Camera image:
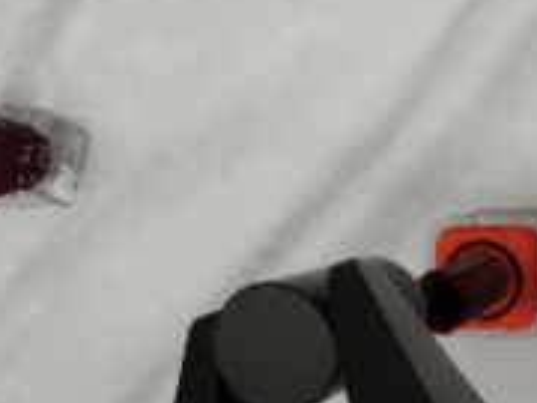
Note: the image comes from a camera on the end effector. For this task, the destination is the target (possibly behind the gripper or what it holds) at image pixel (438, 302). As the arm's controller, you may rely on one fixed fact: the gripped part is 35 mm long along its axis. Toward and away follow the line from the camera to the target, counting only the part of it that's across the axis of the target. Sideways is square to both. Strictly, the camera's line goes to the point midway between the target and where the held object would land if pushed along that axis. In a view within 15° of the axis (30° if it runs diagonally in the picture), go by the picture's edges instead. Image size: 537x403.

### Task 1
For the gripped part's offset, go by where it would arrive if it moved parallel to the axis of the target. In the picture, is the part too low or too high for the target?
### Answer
It's too high in the picture.

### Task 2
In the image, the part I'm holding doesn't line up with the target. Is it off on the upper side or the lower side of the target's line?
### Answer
upper

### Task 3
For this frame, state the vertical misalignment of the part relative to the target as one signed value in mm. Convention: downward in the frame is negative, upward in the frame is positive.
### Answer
+3.6 mm
